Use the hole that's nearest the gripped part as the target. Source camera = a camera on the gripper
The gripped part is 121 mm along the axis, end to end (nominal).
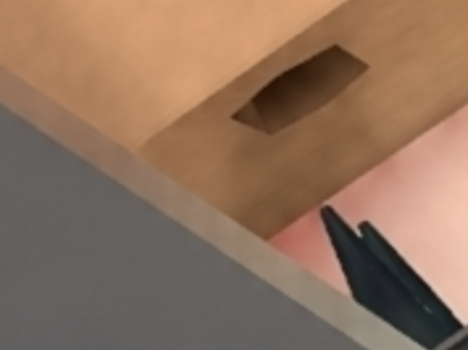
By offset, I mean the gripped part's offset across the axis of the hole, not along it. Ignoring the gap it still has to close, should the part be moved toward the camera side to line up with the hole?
No

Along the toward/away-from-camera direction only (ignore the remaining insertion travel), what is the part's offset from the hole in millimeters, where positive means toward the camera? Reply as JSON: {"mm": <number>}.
{"mm": 2.9}

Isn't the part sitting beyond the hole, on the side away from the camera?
No

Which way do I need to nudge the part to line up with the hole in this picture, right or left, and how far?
Right, 2.4 mm
